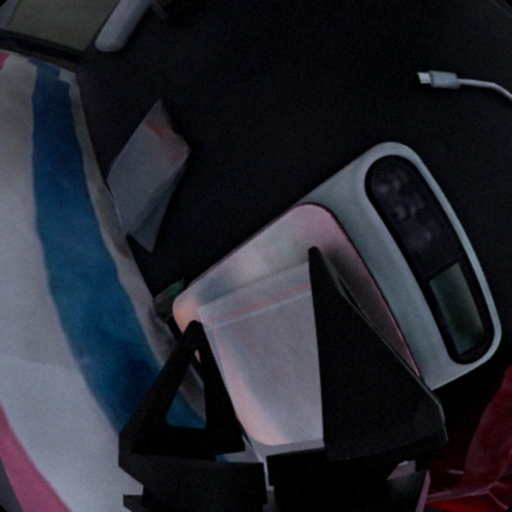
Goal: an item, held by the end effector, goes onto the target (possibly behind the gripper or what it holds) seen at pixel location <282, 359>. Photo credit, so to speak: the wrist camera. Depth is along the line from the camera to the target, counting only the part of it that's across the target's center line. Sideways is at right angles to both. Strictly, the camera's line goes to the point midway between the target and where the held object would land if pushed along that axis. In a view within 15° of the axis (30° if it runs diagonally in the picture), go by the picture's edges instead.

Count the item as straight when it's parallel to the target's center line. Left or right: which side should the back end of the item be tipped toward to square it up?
Right

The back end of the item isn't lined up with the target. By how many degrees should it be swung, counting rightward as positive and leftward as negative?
+11°

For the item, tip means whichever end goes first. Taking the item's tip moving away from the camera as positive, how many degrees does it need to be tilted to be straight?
-9°

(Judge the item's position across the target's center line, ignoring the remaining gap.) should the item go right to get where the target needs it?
no

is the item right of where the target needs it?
yes
